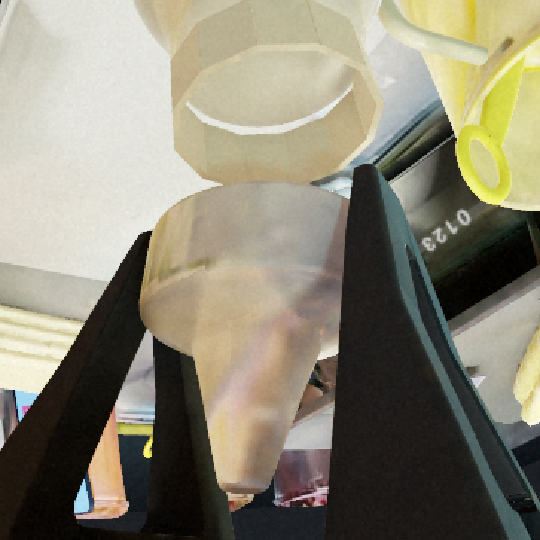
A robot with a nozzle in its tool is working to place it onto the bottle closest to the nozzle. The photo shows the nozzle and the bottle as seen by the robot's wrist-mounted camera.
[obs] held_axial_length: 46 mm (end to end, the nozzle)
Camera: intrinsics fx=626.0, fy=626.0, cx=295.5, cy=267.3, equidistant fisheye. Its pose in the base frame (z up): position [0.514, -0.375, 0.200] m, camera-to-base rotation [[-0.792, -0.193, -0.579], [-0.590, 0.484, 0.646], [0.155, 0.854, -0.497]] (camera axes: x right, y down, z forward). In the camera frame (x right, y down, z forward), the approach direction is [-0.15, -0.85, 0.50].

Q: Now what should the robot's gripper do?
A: Tilt the nozzle's rear end 10 deg right, pivoting on its leading end. Move the nozzle 6 mm right and 17 mm to the near side. Then push it straight on.
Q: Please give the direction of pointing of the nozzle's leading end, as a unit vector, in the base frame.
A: [-0.15, -0.08, -0.99]
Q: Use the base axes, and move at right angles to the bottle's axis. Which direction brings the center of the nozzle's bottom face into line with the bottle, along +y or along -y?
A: -y
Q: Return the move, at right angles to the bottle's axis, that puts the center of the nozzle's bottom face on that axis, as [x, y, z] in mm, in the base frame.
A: [6.3, -16.4, 0.0]
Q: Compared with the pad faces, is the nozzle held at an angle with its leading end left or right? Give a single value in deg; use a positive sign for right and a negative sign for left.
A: -1
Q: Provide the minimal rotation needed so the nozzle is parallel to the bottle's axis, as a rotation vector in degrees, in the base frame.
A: [5, -9, 0]
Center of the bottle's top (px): (278, 125)
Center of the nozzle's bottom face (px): (266, 245)
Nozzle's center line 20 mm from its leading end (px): (261, 342)
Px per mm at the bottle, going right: 5.5
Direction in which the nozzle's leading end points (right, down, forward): [0.01, -0.85, 0.52]
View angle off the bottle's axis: 47 deg
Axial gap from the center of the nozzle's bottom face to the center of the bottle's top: 15 mm
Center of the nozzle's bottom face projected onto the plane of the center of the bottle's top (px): (257, 185)
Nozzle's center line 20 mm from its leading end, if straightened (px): (281, 342)
